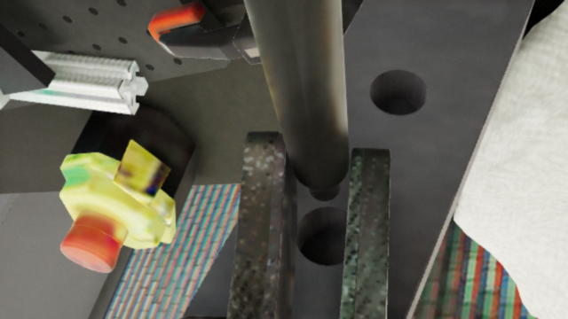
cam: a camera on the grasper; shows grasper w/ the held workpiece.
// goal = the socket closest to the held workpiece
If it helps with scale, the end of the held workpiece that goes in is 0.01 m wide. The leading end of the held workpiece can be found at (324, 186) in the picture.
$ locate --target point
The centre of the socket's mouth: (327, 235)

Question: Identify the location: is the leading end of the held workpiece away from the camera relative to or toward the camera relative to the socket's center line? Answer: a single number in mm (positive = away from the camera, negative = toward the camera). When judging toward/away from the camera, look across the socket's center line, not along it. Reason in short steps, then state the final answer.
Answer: Leading end at (324, 186), socket at (327, 235)
Gap along the axis ≈ 22.3 mm
Pushed straight in, it lands at (327, 235)
Its miss has a component of 0.5 px toward the camera
Scale that way ≈ 4.11 px/mm
Offset = 0.5 / 4.11 = 0.1 mm
So: -0.1

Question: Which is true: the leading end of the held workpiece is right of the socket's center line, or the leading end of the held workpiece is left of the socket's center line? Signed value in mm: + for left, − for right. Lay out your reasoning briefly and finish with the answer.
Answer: Leading end at (324, 186), socket at (327, 235)
Gap along the axis ≈ 22.3 mm
Pushed straight in, it lands at (327, 235)
Its miss has a component of 0.3 px left
Scale that way ≈ 4.53 px/mm
Offset = 0.3 / 4.53 = 0.1 mm
So: 0.1

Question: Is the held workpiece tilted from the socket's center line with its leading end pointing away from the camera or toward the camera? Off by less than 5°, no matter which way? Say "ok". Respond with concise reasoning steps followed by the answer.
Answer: If it were straight, the held workpiece would be seen about 29° from end-on
It's seen about 19° from end-on
Its tail end leans 29 - 19 = 10° toward the camera, so its leading end points away from the camera
So: Away

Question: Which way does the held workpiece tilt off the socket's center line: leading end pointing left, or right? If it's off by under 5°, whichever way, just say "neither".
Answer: neither

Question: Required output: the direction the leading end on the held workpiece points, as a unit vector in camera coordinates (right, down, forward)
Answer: [0.11, 0.36, 0.93]

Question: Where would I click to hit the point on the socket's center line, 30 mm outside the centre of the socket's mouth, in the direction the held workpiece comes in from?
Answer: (323, 165)
